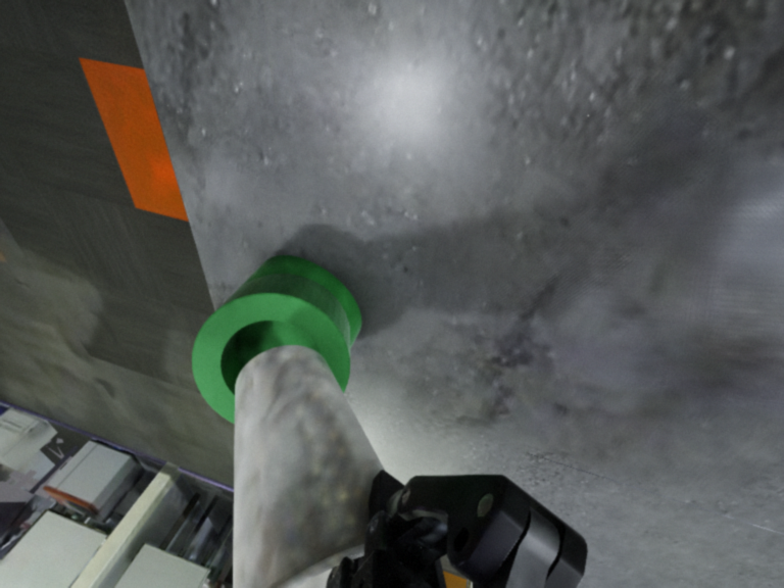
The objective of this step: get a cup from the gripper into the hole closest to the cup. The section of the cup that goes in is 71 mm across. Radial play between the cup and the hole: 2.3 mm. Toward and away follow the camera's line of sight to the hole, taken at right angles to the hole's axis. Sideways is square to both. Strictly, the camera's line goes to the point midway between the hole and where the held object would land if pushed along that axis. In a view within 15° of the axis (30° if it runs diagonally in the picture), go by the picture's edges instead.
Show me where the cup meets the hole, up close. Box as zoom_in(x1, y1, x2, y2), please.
zoom_in(10, 178, 420, 588)
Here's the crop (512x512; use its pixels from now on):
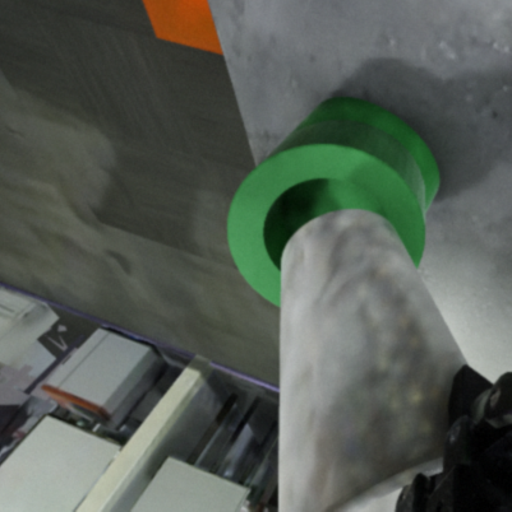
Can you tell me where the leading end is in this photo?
[341, 252]
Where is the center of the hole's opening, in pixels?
[328, 236]
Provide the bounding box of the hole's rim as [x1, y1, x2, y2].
[263, 178, 391, 290]
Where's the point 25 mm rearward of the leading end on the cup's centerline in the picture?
[349, 283]
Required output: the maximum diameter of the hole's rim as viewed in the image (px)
128
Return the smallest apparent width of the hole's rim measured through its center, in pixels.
112
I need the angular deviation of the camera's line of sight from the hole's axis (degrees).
29
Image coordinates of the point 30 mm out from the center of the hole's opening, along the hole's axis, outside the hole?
[317, 261]
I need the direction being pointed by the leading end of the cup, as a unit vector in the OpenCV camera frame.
[-0.39, -0.51, 0.77]
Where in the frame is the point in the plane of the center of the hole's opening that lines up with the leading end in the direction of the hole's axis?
[346, 238]
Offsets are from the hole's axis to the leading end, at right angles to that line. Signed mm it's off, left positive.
-11 mm
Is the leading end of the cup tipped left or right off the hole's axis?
left
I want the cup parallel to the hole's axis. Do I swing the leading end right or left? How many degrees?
22° right
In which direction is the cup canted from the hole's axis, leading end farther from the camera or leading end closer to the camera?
closer
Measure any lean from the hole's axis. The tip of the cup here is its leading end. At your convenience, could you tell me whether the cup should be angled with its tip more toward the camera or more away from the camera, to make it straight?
Away
